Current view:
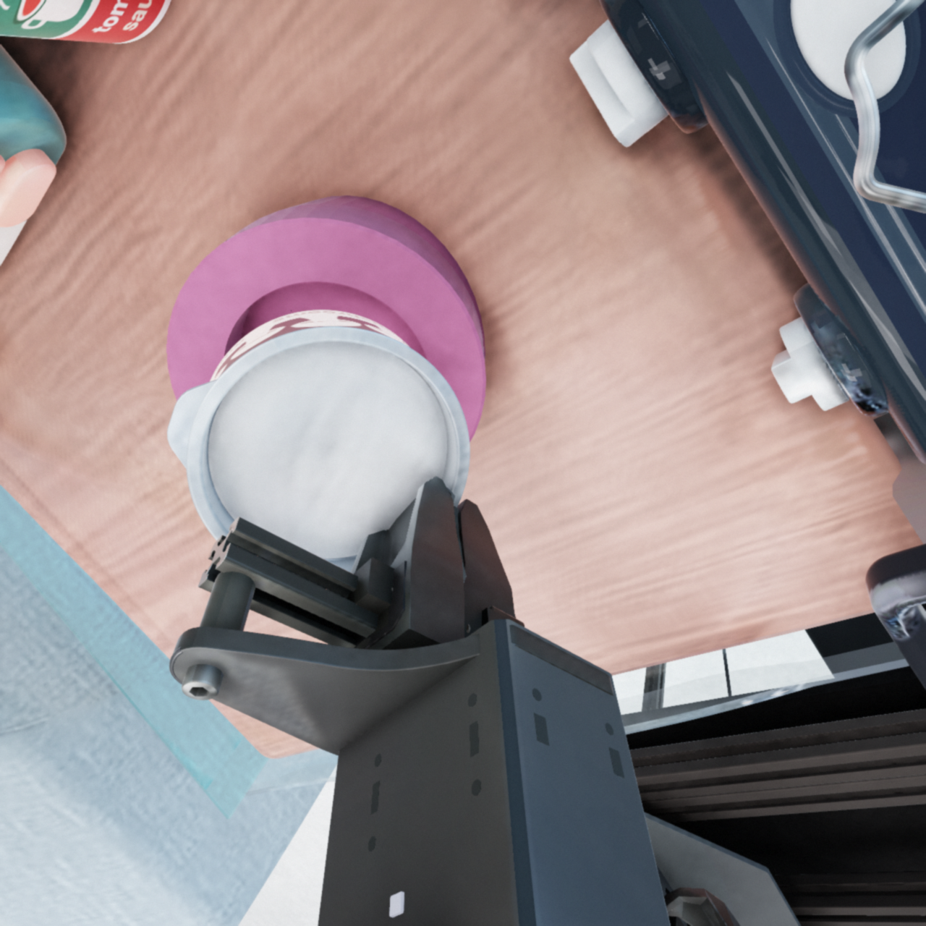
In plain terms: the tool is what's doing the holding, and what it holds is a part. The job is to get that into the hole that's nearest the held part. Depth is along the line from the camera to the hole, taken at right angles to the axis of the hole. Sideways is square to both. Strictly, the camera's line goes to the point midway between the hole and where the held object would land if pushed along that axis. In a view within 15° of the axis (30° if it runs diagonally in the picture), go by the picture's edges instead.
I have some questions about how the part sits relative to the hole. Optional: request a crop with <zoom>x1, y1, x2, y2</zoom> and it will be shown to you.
<zoom>140, 80, 570, 510</zoom>
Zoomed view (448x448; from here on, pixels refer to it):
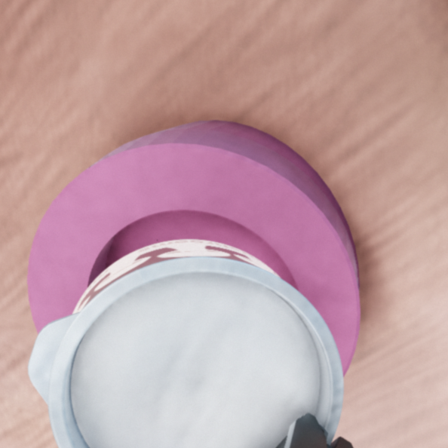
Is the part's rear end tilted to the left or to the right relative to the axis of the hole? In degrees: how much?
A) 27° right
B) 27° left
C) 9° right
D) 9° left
C
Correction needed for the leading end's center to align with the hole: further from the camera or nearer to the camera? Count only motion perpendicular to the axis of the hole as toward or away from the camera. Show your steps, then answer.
Leading end at [193, 361], hole at [195, 316]
Gap along the axis ≈ 33.0 mm
Pushed straight in, it lands at [212, 311]
Its miss has a component of 11.1 px nearer to the camera
Scale that way ≈ 2.83 px/mm
Offset = 11.1 / 2.83 = 3.9 mm
Answer: further
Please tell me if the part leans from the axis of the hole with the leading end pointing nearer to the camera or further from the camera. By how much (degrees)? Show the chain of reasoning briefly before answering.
Leading end at [193, 361]
30 mm back along its center line: [202, 399]
If it were straight, that would be at [170, 421]
The difference has a component of 28.3 px nearer to the camera
At about 3.54 px/mm, that's 28.3 / 3.54 = 8.0 mm
Its rear end leans asin(8.0 / 30) = 15° that way, so its leading end points further from the camera
Answer: further, 15°
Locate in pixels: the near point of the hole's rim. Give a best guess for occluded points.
[234, 220]
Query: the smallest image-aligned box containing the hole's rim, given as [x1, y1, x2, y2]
[87, 209, 303, 407]
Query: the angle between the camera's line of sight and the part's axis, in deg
18°
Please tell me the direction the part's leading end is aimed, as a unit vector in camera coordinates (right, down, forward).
[-0.26, -0.35, 0.90]
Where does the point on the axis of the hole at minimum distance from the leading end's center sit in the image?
[174, 366]
